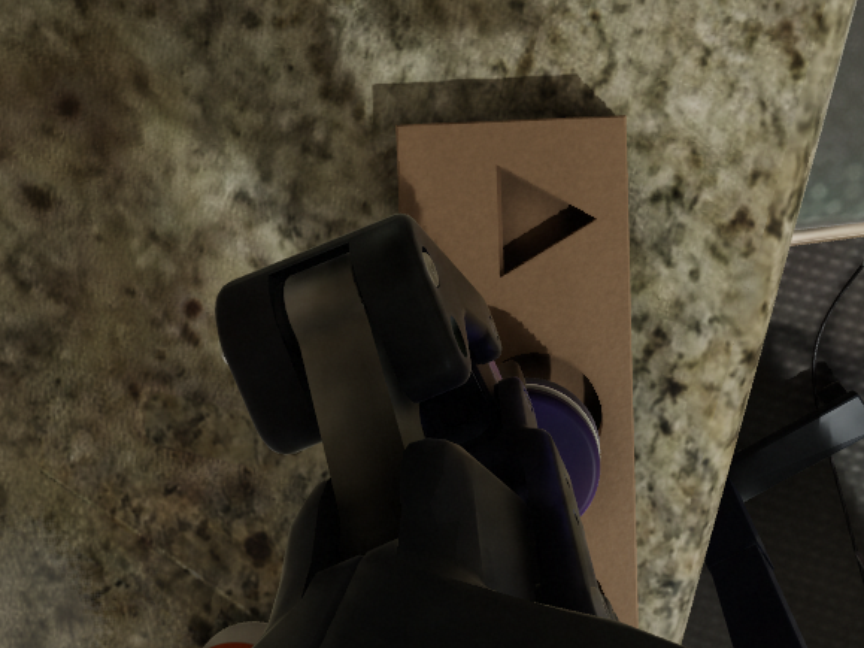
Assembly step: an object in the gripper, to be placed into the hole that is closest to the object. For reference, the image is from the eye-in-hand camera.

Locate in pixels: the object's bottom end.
(530, 445)
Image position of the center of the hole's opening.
(536, 417)
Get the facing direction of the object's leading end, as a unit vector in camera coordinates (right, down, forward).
[0.10, -0.03, 0.99]
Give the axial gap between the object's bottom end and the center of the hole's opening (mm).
14.2
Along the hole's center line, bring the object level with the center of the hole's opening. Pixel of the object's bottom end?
(534, 426)
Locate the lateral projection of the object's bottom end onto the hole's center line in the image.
(532, 436)
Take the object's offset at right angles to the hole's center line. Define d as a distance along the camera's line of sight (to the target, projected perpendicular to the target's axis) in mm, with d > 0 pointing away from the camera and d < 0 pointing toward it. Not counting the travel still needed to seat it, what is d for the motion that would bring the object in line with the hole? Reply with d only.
-2.9
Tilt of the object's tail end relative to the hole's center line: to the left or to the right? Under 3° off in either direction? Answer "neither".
neither
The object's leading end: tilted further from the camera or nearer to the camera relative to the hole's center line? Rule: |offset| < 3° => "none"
none
